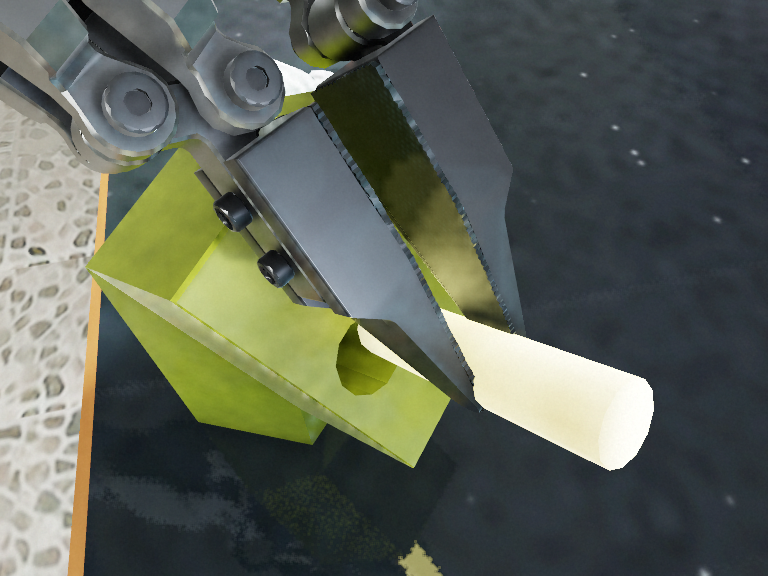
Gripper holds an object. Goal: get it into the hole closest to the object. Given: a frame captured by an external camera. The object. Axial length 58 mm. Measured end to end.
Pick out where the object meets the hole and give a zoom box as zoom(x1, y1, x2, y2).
zoom(270, 170, 590, 490)
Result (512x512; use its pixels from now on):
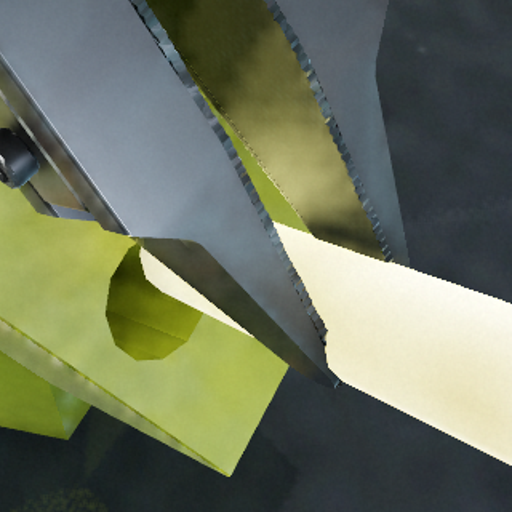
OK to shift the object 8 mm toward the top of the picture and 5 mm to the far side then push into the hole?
Not yet. That move goes the wrong way. Tilt the object's back end 5° toward the top of the picture and 2° to the far side, pivoting on its leading end. Move the object 8 mm toward the bottom of the picture and 5 mm to the far side. Then guide it straight in.
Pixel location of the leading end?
(182, 244)
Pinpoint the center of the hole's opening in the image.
(159, 296)
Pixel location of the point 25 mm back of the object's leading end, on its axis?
(311, 298)
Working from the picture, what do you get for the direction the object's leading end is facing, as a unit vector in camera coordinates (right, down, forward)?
[-0.60, -0.21, 0.77]
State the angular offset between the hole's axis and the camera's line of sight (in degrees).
43
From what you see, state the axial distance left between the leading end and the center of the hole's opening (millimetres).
7
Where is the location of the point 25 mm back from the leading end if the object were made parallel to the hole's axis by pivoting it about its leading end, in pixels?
(322, 283)
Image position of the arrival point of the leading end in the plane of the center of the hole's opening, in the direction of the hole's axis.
(149, 235)
